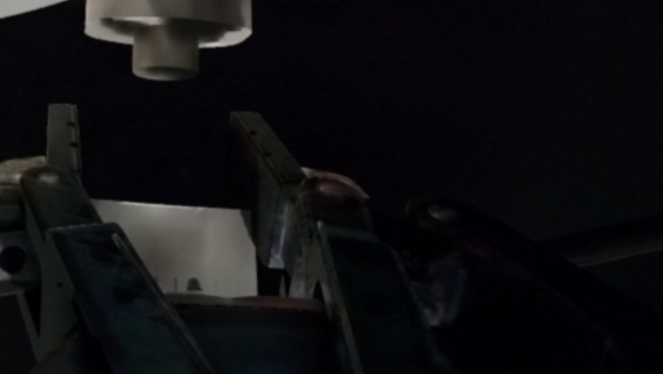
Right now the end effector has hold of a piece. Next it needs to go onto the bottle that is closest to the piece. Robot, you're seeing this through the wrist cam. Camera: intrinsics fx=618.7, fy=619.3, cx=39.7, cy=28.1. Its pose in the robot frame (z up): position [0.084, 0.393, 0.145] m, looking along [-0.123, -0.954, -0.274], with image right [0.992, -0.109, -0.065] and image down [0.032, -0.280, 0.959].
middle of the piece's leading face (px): (155, 203)
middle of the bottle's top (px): (165, 73)
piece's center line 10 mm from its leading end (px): (155, 245)
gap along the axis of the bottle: 34.9 mm
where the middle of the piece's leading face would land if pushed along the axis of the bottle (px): (157, 65)
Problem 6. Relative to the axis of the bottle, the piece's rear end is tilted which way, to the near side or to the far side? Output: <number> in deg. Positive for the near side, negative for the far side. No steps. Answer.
0
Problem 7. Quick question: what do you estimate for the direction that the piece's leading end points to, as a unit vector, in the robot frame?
[0.00, 0.01, -1.00]
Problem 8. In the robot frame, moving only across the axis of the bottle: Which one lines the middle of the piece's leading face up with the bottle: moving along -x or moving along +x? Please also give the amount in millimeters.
+x, 2.8 mm
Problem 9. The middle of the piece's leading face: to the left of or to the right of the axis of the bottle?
left
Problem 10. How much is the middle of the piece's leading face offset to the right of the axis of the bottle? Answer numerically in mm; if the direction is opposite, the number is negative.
-2.1
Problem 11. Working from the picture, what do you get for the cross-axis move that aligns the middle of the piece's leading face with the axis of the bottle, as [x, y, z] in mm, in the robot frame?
[2.8, -9.2, 0.0]
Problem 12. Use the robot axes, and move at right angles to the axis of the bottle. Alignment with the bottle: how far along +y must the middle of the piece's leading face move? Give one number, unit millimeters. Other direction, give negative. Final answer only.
-9.2
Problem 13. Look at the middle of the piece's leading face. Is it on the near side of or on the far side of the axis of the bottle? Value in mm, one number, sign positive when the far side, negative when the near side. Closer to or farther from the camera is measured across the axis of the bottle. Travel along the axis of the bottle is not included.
-9.4
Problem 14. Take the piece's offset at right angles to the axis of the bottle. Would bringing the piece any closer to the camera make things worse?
Yes
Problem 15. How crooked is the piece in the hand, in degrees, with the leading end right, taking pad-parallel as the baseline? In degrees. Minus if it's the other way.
1
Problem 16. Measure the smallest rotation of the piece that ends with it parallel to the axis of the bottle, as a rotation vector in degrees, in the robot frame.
[0, 0, 0]
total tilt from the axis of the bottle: 0°
